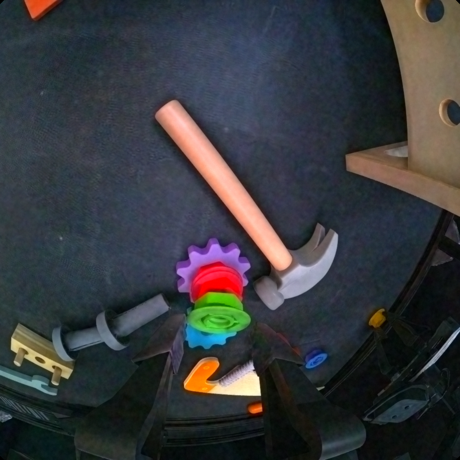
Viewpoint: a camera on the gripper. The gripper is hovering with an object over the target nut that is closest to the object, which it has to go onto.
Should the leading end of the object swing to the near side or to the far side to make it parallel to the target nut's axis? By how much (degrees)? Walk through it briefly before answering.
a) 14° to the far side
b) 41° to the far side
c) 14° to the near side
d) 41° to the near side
Leading end at (219, 303)
10 mm back along its center line: (218, 318)
If it were straight, that would be at (222, 315)
The difference has a component of 2.9 px to the far side
At about 1.2 px/mm, that's 2.9 / 1.2 = 2.4 mm
Its back end leans asin(2.4 / 10) = 14° that way, so its leading end points to the near side
Answer: a

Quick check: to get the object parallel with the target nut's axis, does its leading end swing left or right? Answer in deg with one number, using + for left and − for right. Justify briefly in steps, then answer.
Leading end at (219, 303)
10 mm back along its center line: (218, 318)
If it were straight, that would be at (222, 315)
The difference has a component of 5.1 px left
At about 1.84 px/mm, that's 5.1 / 1.84 = 2.8 mm
Its back end leans asin(2.8 / 10) = 16° that way, so its leading end points right
Answer: 16

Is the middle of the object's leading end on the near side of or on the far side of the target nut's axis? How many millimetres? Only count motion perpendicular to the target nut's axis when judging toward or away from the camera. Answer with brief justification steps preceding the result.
Leading end at (219, 303), target nut at (221, 304)
Gap along the axis ≈ 5.6 mm
Pushed straight on, it lands at (217, 296)
Its miss has a component of 8.6 px to the near side
Scale that way ≈ 1.17 px/mm
Offset = 8.6 / 1.17 = 7.4 mm
Answer: 7.4 mm to the near side

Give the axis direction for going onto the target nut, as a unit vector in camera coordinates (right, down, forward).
[-0.24, -0.41, 0.88]

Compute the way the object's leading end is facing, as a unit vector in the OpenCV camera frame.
[-0.01, -0.67, 0.74]

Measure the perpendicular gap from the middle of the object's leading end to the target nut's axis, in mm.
7.4
